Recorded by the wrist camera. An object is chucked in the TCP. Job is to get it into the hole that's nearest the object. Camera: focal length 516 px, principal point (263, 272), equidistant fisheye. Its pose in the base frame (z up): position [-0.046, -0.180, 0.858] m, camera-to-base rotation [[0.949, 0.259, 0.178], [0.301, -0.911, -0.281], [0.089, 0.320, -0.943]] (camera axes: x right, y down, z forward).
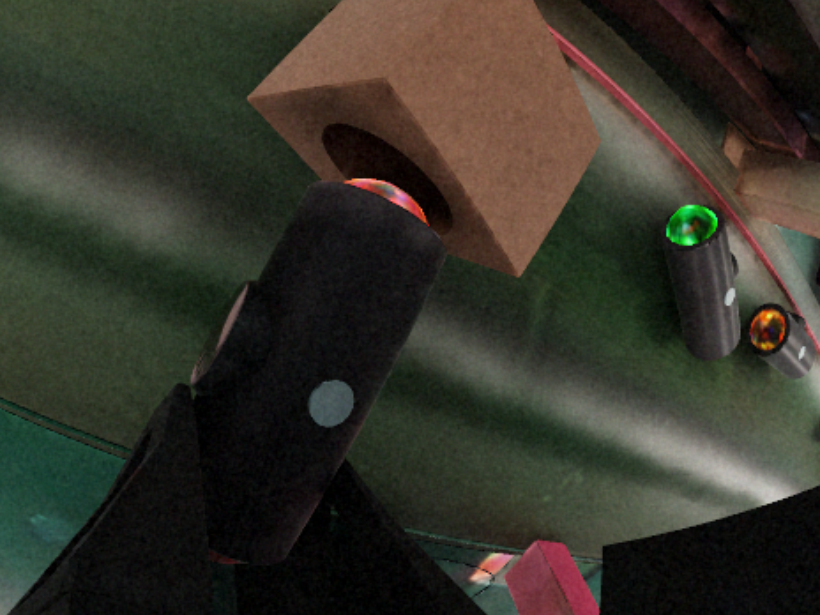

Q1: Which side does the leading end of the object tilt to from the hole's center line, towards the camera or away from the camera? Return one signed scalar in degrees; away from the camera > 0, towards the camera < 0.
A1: +1
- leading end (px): (392, 190)
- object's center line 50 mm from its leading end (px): (313, 346)
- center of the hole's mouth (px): (385, 181)
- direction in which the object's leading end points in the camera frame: [0.47, -0.88, 0.10]
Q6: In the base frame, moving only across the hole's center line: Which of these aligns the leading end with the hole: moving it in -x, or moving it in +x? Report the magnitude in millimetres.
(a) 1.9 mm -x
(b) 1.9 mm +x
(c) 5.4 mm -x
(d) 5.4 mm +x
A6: a
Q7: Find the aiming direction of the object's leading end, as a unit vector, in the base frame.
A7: [0.24, 0.91, -0.34]
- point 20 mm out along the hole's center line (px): (344, 232)
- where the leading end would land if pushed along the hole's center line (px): (396, 185)
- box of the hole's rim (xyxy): [321, 123, 453, 235]
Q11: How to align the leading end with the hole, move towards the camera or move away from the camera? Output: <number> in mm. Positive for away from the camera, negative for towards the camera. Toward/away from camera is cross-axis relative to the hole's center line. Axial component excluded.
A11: +3.8
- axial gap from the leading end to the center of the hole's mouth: 2.2 mm
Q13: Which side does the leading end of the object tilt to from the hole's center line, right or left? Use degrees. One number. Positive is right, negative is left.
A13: -12
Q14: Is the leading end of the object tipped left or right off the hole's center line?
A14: left
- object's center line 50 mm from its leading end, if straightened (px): (282, 326)
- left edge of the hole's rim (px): (322, 132)
